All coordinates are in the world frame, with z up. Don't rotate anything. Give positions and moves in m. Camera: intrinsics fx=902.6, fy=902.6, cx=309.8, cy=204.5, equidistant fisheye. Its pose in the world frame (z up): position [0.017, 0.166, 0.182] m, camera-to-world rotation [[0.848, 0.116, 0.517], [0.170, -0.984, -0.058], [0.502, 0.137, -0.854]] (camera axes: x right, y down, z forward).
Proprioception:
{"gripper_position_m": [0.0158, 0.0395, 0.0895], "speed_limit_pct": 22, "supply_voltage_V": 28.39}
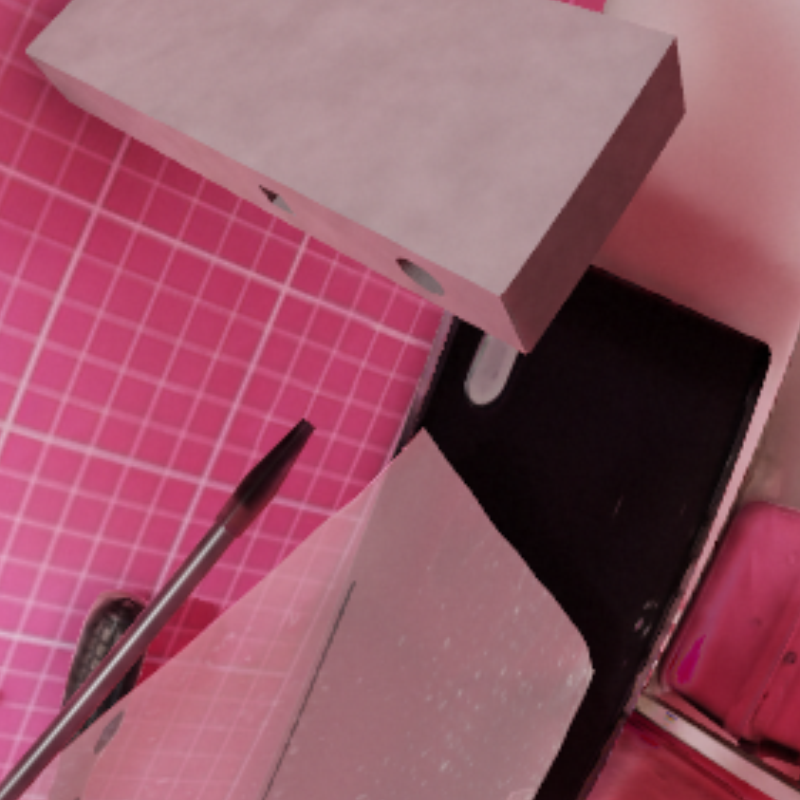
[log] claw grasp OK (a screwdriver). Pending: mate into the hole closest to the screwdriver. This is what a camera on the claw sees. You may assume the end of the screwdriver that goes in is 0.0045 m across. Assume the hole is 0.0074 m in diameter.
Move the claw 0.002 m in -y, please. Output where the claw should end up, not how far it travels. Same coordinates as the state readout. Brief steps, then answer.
Now at [0.0158, 0.0395, 0.0895]
Move by [0.0000, -0.0020, 0.0000]
x: 0.0158 + 0.0000 = 0.0158
y: 0.0395 - 0.0020 = 0.0375
z: 0.0895 + 0.0000 = 0.0895
Answer: [0.0158, 0.0375, 0.0895]
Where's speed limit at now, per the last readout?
22%
